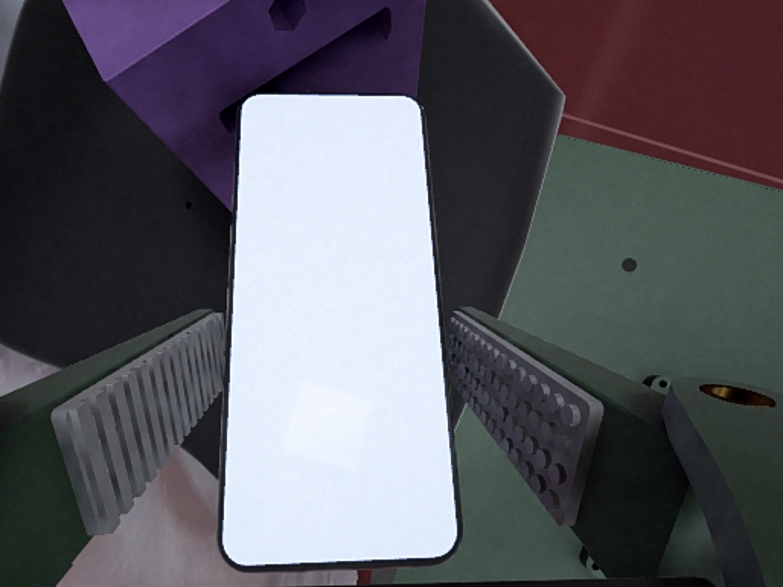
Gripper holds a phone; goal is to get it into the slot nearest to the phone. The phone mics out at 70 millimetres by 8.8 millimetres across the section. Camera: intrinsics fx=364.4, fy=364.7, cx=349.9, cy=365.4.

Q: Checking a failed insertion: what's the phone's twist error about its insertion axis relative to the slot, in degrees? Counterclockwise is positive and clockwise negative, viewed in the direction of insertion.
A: -11°
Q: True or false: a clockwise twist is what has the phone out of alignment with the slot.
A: True
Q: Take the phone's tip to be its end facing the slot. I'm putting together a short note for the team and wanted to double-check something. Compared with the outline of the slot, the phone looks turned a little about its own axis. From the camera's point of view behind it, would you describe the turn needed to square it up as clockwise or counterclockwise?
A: Counterclockwise
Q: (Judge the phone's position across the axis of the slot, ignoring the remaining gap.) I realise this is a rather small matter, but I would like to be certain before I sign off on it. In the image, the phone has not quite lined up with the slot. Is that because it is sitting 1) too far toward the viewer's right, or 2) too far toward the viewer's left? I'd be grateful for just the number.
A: 1
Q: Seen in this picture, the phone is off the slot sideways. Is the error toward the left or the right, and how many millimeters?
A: Toward the right, 3.8 mm
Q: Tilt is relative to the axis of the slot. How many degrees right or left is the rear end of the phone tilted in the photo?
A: 22° left.
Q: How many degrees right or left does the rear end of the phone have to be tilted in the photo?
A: 22° right.
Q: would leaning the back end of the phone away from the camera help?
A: yes
